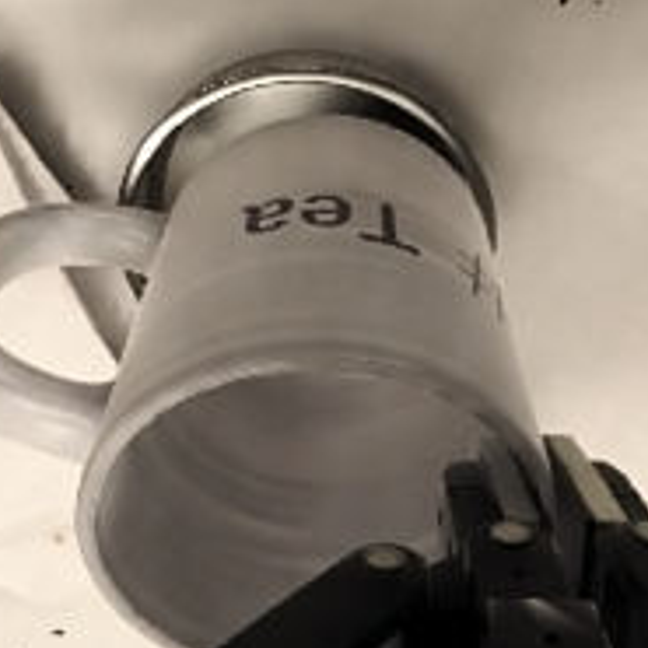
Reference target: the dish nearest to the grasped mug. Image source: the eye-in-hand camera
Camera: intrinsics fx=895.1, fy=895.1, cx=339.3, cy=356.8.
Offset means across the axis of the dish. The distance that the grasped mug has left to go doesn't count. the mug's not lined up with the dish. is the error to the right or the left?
to the right
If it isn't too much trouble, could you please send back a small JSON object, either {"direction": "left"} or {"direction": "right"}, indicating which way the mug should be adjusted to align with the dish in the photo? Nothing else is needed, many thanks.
{"direction": "left"}
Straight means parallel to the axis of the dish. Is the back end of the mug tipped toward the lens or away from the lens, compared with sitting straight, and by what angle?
Toward the lens, 3°
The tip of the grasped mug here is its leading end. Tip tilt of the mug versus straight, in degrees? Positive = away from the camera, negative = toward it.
+3°
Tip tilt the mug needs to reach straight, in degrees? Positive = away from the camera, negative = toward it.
-3°
